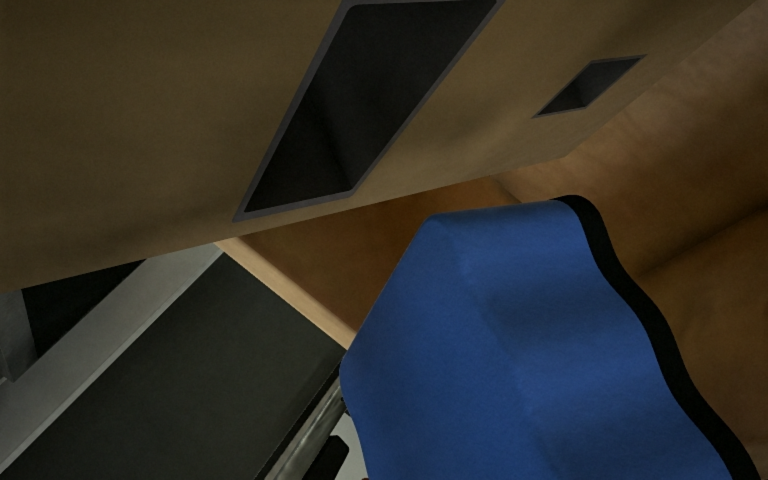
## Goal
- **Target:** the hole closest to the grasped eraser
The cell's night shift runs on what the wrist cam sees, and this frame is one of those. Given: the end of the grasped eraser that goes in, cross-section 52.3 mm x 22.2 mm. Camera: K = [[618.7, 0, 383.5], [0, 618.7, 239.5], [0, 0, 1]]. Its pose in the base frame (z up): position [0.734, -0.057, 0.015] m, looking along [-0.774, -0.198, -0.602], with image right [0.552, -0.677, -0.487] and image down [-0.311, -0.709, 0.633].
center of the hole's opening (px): (351, 122)
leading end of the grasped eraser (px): (435, 287)
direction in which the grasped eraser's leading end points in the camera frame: [-0.33, -0.82, 0.47]
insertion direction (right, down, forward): [-0.42, -0.87, 0.25]
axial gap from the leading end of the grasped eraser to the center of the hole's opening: 31.3 mm
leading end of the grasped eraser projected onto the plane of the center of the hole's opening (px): (354, 122)
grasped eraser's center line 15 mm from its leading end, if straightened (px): (479, 376)
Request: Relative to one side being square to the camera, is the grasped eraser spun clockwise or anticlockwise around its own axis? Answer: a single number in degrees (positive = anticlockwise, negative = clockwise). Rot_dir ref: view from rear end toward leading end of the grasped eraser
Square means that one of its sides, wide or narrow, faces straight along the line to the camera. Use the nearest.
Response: -31.8
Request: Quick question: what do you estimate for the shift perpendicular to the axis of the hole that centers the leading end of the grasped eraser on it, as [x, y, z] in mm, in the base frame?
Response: [0.1, 0.3, 0.5]
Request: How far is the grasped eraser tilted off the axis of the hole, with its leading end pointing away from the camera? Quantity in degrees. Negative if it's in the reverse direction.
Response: +13.7
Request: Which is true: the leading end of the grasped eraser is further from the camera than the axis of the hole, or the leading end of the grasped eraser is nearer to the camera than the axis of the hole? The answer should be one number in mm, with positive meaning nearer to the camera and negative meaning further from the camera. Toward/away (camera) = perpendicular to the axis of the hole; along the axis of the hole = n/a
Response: -0.4
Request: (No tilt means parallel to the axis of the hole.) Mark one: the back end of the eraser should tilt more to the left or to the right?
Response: right
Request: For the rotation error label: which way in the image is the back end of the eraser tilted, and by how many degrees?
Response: Left, 2.9°
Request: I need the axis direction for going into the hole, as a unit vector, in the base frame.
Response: [-0.15, 0.85, -0.50]
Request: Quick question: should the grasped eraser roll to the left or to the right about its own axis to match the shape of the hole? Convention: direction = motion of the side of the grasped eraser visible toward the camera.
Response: right
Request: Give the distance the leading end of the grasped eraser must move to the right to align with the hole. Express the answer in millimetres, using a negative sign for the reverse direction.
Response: -0.4
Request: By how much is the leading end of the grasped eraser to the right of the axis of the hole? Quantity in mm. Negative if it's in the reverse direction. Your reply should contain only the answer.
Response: +0.4
